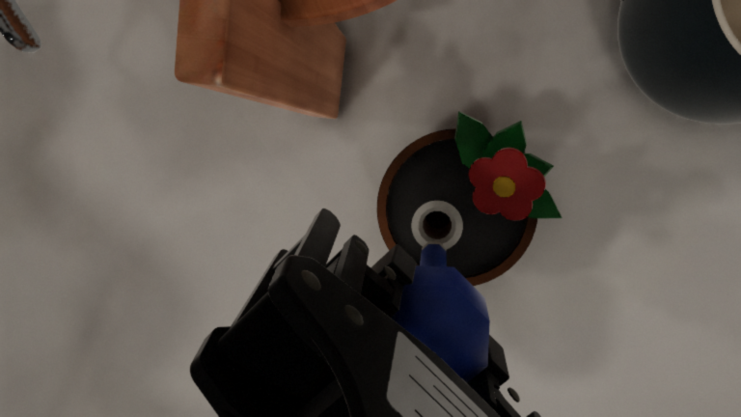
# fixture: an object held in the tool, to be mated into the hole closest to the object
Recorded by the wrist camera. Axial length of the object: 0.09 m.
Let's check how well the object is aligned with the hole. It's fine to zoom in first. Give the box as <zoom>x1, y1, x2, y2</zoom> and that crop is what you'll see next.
<zoom>350, 190, 500, 340</zoom>
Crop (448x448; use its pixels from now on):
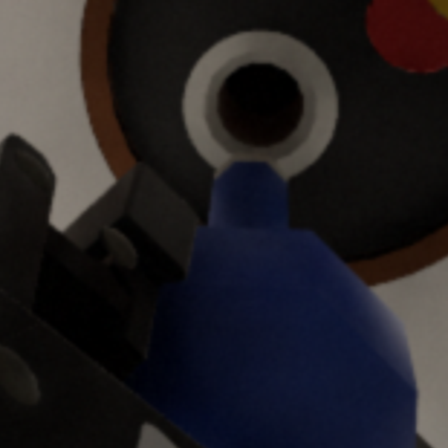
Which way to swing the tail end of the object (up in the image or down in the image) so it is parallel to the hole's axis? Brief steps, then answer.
Leading end at (250,180)
50 mm back along its center line: (243,317)
If it were straight, that would be at (241,263)
The difference has a component of 54.3 px down in the image
At about 8.87 px/mm, that's 54.3 / 8.87 = 6.1 mm
Its tail end leans asin(6.1 / 50) = 7° that way, so its leading end points up in the image
Answer: Up
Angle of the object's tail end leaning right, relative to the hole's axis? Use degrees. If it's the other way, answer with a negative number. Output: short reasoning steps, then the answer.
Leading end at (250,180)
50 mm back along its center line: (243,317)
If it were straight, that would be at (241,263)
The difference has a component of 3.1 px right
At about 9.12 px/mm, that's 3.1 / 9.12 = 0.3 mm
Its tail end leans asin(0.3 / 50) = 0° that way
Answer: 0
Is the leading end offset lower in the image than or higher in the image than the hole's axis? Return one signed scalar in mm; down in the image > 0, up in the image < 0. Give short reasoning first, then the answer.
Leading end at (250,180), hole at (259,107)
Gap along the axis ≈ 6.2 mm
Pushed straight in, it lands at (251,173)
Its miss has a component of 66.2 px down in the image
Scale that way ≈ 6.88 px/mm
Offset = 66.2 / 6.88 = 9.6 mm
Answer: 9.6
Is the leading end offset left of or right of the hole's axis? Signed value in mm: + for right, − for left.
-1.0
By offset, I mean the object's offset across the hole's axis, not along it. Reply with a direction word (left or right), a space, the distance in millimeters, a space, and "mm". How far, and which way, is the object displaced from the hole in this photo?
left 1.0 mm
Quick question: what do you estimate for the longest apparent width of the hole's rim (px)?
106
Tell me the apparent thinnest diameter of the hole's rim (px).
103
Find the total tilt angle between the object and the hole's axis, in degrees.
7
